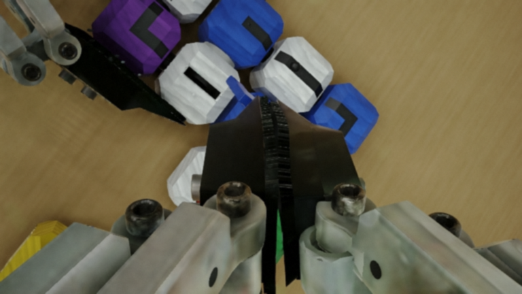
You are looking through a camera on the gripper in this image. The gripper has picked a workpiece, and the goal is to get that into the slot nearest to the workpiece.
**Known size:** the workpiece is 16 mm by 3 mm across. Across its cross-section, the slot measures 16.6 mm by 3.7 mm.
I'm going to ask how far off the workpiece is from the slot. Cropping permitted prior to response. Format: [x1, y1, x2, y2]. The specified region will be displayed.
[130, 0, 270, 140]
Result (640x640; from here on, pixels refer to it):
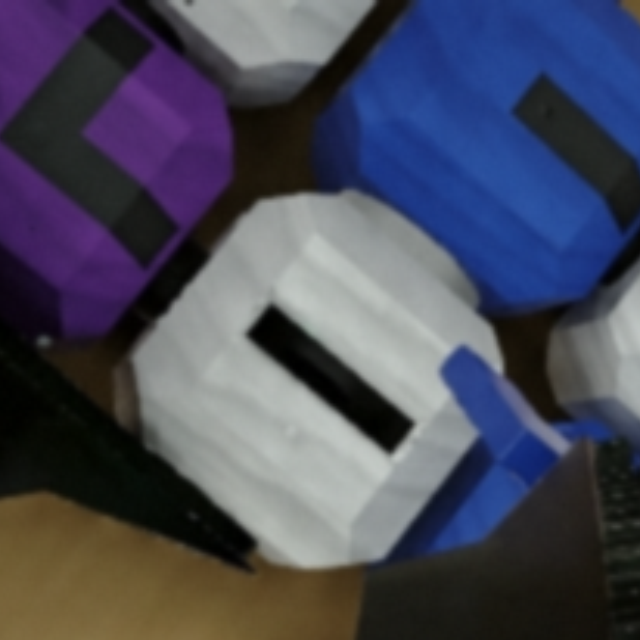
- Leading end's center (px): [518, 410]
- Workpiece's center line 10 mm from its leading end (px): [550, 453]
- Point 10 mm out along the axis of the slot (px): [356, 373]
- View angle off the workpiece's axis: 23°
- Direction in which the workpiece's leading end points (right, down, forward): [-0.27, -0.42, 0.86]
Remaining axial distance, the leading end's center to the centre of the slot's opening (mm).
Unclear when looking along the axis: about 15 to 34 mm. A side view would settle it.
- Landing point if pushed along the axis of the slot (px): [419, 423]
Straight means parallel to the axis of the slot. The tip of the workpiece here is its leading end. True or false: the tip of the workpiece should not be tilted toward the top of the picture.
True
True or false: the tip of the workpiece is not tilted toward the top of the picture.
False
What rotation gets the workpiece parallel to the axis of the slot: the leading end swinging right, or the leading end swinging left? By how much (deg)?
Left, 2°
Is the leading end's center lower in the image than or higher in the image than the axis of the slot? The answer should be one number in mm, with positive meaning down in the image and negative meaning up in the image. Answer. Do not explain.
4
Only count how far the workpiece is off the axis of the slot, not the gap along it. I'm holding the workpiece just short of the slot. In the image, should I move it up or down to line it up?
up
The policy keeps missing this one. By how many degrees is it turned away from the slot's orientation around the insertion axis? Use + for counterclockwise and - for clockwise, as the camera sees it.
2°
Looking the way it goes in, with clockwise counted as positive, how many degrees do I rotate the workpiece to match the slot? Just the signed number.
+2
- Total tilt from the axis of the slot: 20°
